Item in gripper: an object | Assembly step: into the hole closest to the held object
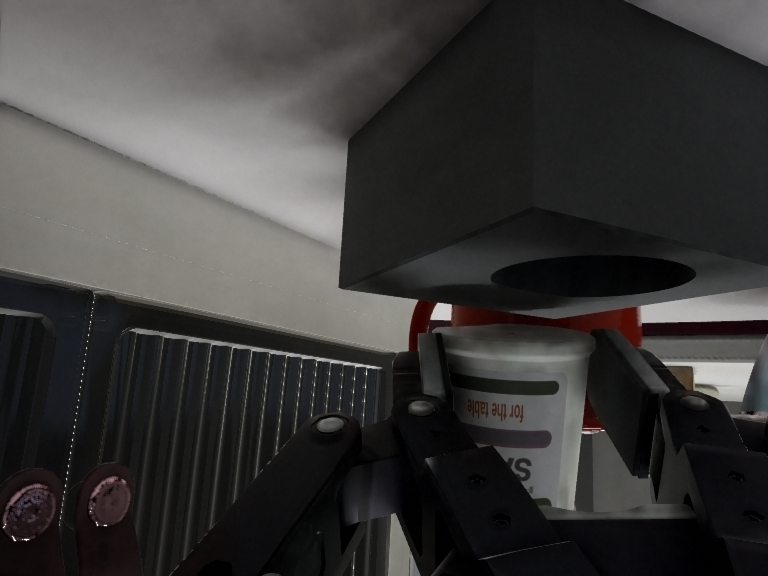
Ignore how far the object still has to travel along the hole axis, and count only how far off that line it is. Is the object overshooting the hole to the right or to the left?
left

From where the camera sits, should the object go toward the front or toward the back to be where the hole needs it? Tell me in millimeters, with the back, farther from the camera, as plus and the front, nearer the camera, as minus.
-24.3 mm

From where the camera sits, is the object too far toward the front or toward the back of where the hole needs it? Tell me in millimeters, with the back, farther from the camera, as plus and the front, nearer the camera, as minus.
+24.3 mm

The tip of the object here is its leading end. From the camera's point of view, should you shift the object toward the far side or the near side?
The near side

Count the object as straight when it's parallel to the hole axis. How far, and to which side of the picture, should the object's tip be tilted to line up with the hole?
2° to the left

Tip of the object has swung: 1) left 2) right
2

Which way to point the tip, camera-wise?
Away from the camera.

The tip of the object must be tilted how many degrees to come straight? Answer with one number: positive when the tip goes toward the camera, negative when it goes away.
-15°
